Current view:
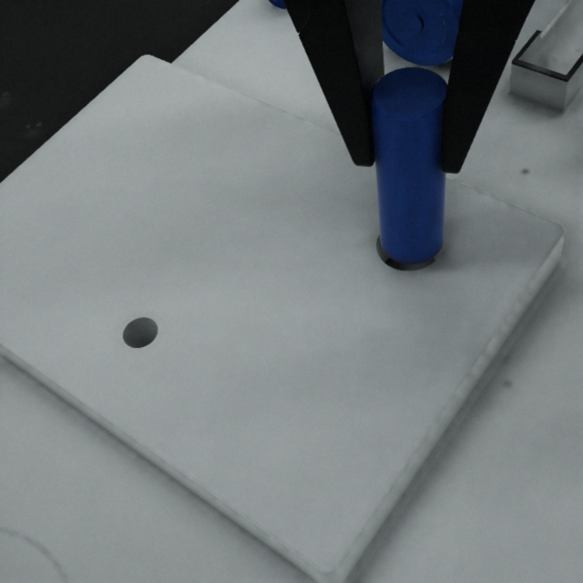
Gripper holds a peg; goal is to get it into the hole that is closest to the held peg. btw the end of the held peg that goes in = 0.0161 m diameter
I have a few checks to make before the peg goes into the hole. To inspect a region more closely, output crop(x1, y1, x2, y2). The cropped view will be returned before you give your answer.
crop(270, 50, 550, 330)
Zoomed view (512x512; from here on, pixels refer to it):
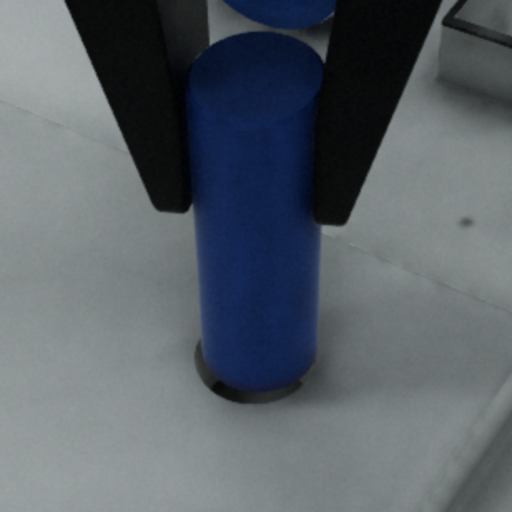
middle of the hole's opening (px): (254,355)
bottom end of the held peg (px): (259,348)
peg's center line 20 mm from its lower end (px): (256,253)
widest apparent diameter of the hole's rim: 120 px
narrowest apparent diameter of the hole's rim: 93 px
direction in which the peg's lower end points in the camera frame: [0.14, 0.56, 0.81]
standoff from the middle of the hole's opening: 2.4 mm
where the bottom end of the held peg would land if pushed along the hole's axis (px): (260,358)
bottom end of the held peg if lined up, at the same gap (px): (254,344)

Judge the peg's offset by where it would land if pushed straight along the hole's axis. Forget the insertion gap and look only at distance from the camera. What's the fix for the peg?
Move it away from the camera.

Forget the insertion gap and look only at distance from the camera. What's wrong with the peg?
Too close to the camera.

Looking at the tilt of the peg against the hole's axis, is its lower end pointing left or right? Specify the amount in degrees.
0°

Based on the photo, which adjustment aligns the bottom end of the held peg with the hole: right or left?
left

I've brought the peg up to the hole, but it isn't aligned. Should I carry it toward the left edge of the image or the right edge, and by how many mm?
The left edge, 0.7 mm

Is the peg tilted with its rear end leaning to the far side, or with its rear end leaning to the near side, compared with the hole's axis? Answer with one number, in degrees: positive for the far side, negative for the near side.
0
